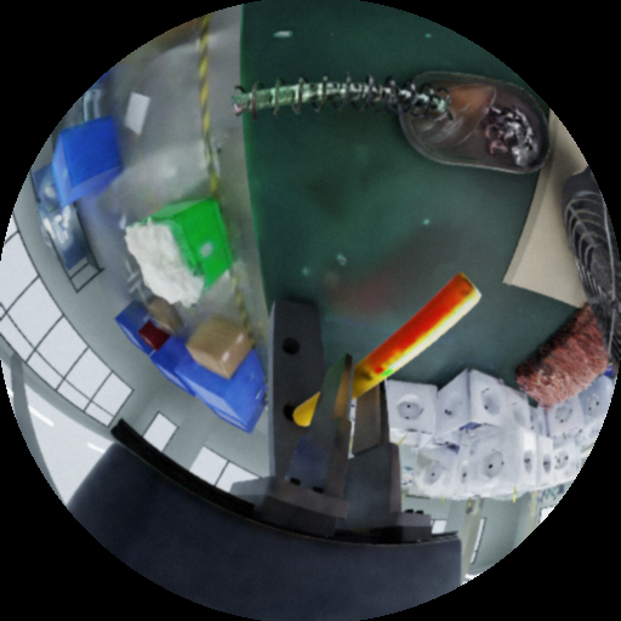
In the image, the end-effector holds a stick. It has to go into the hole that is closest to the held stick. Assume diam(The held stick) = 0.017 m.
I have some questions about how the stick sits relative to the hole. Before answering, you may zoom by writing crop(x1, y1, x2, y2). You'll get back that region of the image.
crop(220, 350, 350, 480)
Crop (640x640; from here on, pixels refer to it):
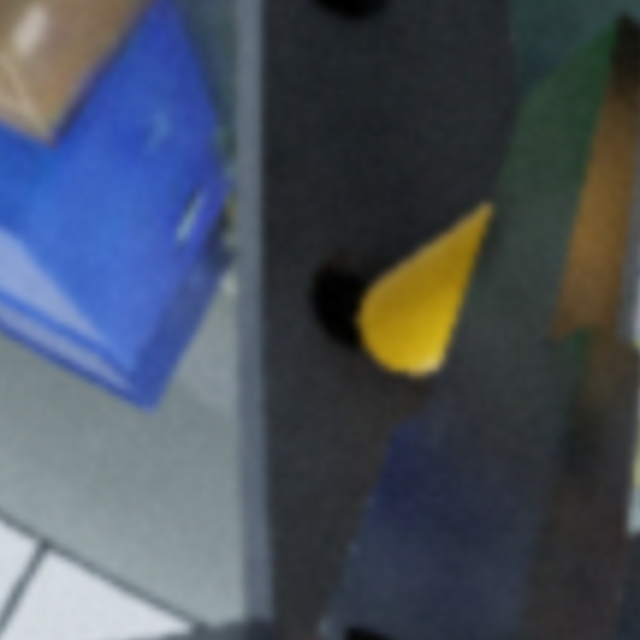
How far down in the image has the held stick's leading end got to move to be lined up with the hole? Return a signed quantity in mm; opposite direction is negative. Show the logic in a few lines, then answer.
Leading end at [399, 328], hole at [362, 297]
Gap along the axis ≈ 6.2 mm
Pushed straight in, it lands at [388, 334]
Its miss has a component of 35.1 px down in the image
Scale that way ≈ 5.66 px/mm
Offset = 35.1 / 5.66 = 6.2 mm
Answer: -6.2
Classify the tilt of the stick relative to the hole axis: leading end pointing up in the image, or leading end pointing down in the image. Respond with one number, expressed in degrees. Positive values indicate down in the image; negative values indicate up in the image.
11
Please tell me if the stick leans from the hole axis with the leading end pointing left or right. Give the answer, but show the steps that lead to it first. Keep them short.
Leading end at [399, 328]
10 mm back along its center line: [433, 308]
If it were straight, that would be at [417, 317]
The difference has a component of 17.0 px right
At about 6.15 px/mm, that's 17.0 / 6.15 = 2.8 mm
Its rear end leans asin(2.8 / 10) = 16° that way, so its leading end points left
Answer: Left
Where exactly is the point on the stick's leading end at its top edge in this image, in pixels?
[395, 284]
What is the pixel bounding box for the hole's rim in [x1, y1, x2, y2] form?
[310, 246, 414, 349]
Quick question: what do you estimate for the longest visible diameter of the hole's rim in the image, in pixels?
106 px
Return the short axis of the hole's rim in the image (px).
99 px
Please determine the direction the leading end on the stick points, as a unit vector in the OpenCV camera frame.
[-0.56, 0.65, 0.51]
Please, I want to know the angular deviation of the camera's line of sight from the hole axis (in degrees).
19 degrees
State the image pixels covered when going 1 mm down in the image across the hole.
5.6
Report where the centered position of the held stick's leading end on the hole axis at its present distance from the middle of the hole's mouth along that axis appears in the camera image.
[372, 290]
